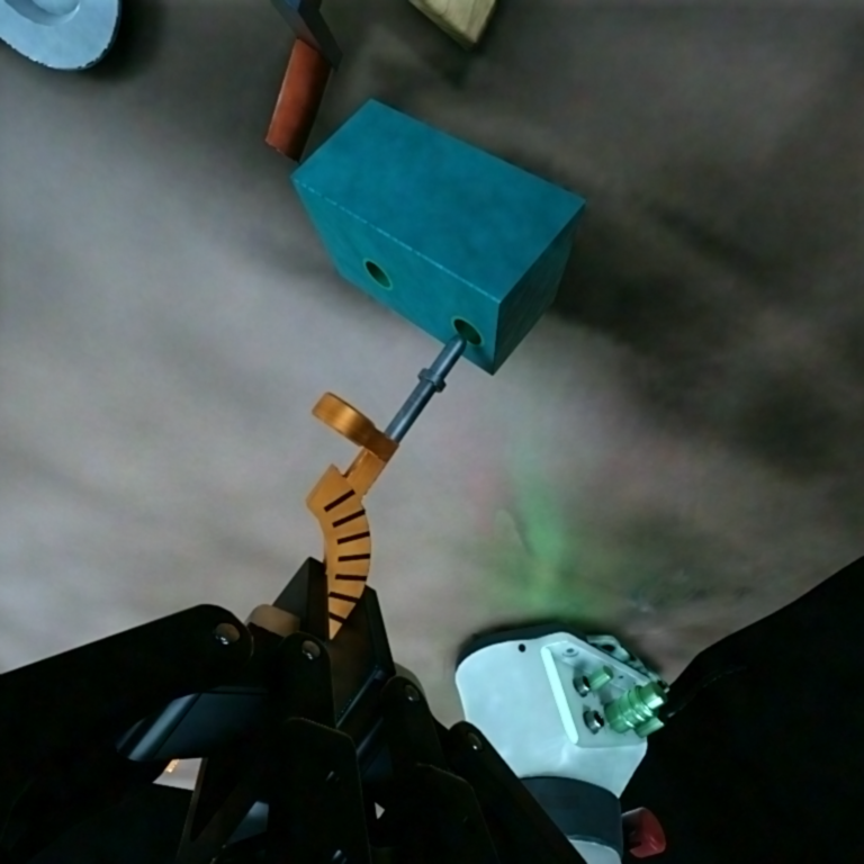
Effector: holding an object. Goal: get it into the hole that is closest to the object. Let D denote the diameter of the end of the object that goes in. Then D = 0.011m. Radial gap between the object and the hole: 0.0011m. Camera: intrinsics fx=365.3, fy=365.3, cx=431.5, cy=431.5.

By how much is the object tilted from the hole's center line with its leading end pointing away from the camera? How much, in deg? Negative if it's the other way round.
0
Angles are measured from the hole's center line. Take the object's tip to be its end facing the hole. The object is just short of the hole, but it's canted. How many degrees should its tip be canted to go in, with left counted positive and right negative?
-5°
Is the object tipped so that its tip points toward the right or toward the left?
Its tip points toward the left.
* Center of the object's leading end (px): [461, 338]
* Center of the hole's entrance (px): [467, 332]
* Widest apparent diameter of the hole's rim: 35 px
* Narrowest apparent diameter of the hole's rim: 14 px
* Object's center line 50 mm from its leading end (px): [385, 446]
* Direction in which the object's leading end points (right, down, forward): [0.56, -0.81, 0.14]
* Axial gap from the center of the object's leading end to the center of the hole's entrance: 3.4 mm
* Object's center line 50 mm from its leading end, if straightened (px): [376, 438]
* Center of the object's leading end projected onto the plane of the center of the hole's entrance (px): [467, 332]
